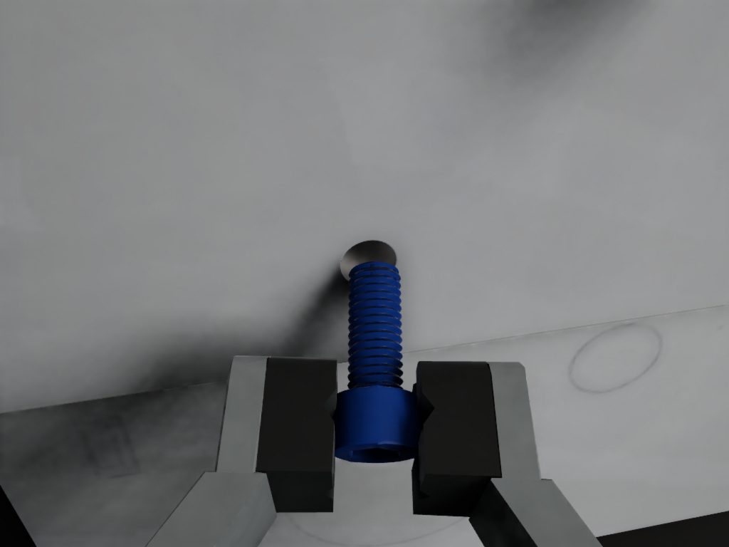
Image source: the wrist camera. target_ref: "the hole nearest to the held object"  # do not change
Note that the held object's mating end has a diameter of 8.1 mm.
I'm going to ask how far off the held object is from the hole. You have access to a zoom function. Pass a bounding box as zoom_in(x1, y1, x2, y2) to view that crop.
zoom_in(220, 150, 560, 490)
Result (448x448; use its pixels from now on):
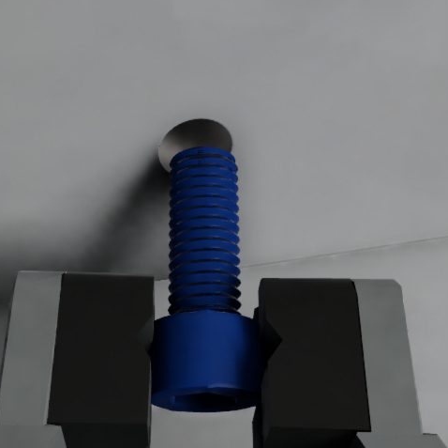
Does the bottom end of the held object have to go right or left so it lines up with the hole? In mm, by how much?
Left, 0.4 mm
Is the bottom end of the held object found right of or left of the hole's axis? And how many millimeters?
Right, 0.4 mm
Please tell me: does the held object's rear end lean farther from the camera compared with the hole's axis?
Yes
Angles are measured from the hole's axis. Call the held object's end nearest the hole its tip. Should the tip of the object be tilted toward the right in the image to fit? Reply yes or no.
no
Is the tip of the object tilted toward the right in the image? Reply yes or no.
yes
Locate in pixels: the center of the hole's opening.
(195, 149)
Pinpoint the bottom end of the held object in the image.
(203, 162)
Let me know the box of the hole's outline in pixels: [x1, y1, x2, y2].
[159, 120, 231, 178]
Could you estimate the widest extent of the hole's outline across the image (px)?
73 px
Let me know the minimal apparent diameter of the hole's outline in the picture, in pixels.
55 px
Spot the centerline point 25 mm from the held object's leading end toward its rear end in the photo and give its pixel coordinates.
(205, 370)
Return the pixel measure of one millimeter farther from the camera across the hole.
6.2
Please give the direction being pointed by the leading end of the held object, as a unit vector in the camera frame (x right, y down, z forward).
[0.00, -0.89, 0.45]
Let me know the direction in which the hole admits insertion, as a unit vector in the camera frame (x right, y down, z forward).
[-0.20, -0.62, 0.76]
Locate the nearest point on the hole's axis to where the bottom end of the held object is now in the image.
(200, 164)
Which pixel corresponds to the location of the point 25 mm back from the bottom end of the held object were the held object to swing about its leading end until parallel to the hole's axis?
(256, 319)
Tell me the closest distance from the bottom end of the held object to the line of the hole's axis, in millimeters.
0.5 mm
